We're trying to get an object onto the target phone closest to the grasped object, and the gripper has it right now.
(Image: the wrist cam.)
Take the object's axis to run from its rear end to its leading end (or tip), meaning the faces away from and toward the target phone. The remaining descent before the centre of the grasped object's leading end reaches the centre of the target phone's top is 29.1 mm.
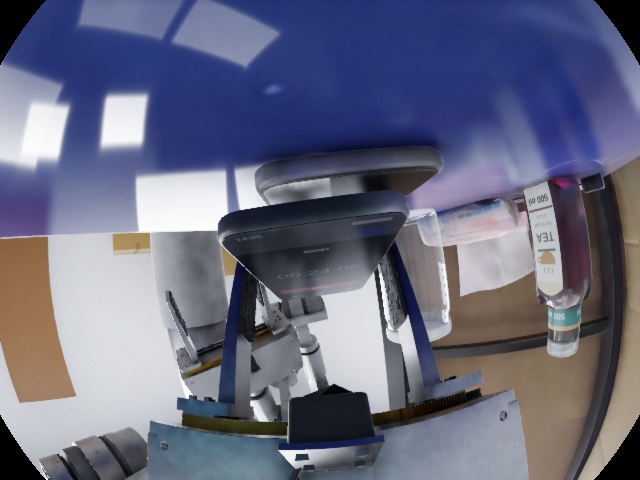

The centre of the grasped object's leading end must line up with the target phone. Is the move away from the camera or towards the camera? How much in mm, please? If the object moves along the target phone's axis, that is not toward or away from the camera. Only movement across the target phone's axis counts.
Can't tell exactly from this view: probably between 4.0 mm away and 20.0 mm away. I'd look again from closer, or from another side.
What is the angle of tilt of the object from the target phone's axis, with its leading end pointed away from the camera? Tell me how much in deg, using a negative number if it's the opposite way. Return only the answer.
18
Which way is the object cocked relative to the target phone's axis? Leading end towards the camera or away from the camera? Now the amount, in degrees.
Away, 18°
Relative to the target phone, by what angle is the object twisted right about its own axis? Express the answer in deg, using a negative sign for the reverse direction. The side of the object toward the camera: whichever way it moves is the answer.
-1
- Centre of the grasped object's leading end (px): (317, 260)
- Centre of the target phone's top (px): (338, 213)
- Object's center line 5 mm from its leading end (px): (318, 268)
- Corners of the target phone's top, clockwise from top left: (251, 187), (452, 165), (369, 223), (289, 235)
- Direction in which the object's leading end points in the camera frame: [-0.14, -0.91, 0.38]
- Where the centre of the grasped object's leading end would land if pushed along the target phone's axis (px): (310, 216)
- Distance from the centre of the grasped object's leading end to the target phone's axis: 19.6 mm
